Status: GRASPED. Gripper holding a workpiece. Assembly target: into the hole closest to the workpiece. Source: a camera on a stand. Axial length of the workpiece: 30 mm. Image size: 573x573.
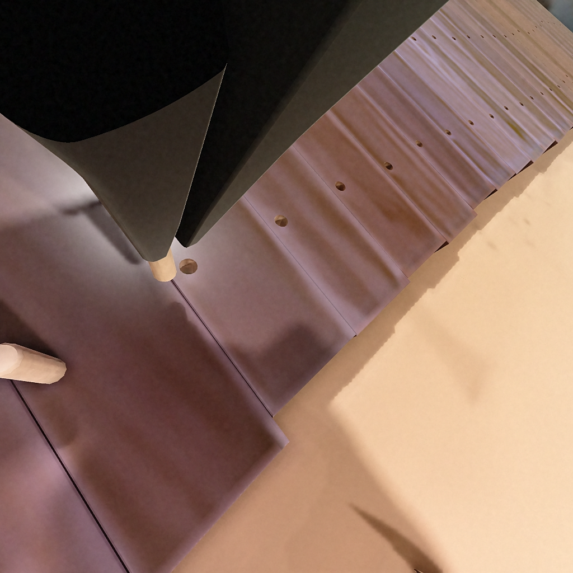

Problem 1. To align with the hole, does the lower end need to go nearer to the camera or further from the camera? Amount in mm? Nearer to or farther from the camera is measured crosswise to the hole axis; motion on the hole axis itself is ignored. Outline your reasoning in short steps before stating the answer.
Lower end at (165, 274), hole at (188, 266)
Gap along the axis ≈ 9.6 mm
Pushed straight in, it lands at (167, 288)
Its miss has a component of 20.9 px nearer to the camera
Scale that way ≈ 3.03 px/mm
Offset = 20.9 / 3.03 = 6.9 mm
Answer: further, 6.9 mm
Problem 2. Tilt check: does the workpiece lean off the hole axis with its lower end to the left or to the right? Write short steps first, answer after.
Lower end at (165, 274)
10 mm back along its center line: (157, 247)
If it were straight, that would be at (162, 255)
The difference has a component of 4.8 px to the left
At about 4.85 px/mm, that's 4.8 / 4.85 = 1.0 mm
Its back end leans asin(1.0 / 10) = 6° that way, so its lower end points to the right
Answer: right
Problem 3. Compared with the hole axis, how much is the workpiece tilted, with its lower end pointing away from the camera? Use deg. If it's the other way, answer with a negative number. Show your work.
Lower end at (165, 274)
10 mm back along its center line: (157, 247)
If it were straight, that would be at (162, 255)
The difference has a component of 9.0 px further from the camera
At about 3.84 px/mm, that's 9.0 / 3.84 = 2.3 mm
Its back end leans asin(2.3 / 10) = 13° that way, so its lower end points nearer to the camera
Answer: -13
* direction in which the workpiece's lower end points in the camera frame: [-0.17, 0.58, 0.80]
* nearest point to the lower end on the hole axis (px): (188, 250)
